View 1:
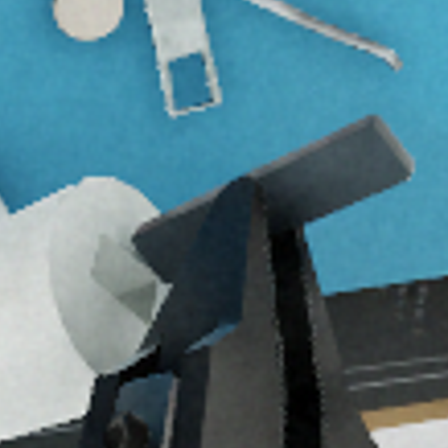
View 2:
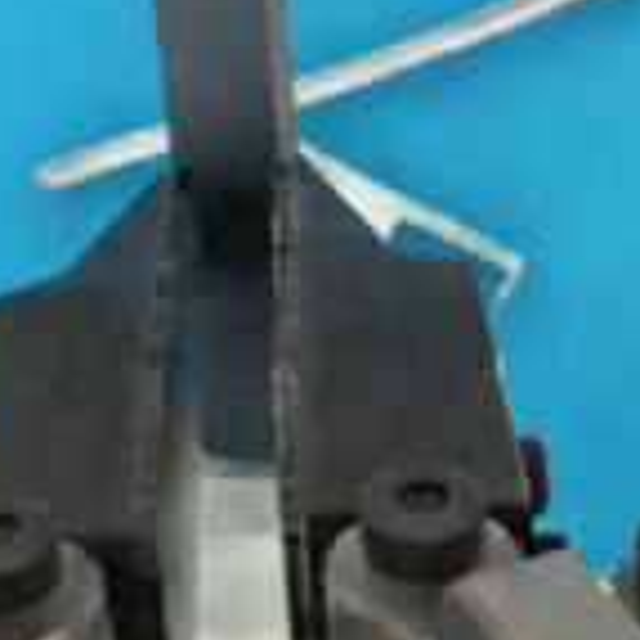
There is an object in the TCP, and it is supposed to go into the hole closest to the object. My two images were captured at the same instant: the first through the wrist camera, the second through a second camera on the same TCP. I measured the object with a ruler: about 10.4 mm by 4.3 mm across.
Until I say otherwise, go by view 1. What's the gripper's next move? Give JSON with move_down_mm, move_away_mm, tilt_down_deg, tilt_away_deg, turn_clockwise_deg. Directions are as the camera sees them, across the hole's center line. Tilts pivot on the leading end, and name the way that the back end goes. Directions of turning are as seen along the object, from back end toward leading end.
{"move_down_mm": 1.9, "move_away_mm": -5.1, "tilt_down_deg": 2, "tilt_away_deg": 3, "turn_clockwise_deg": -19}

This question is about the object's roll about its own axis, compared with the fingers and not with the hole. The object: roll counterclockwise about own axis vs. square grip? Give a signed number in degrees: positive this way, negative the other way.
-23

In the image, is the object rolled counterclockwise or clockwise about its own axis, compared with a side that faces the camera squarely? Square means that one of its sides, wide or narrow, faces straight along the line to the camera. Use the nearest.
Counterclockwise
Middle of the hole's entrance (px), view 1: [126, 278]
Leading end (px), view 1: [150, 255]
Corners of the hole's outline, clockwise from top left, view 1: [102, 230], [159, 279], [150, 327], [89, 276]
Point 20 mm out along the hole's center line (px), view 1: [219, 240]
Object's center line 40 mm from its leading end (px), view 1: [340, 167]
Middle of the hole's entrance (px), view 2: [235, 507]
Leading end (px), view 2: [262, 453]
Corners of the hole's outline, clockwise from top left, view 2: [154, 478], [324, 480], [321, 538], [143, 534]
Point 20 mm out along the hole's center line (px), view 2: [227, 298]
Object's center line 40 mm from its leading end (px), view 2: [219, 19]
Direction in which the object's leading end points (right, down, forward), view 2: [0.11, 0.90, 0.43]
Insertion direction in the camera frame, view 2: [0.05, 0.91, 0.42]
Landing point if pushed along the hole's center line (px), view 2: [263, 476]
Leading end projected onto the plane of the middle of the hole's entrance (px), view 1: [139, 259]
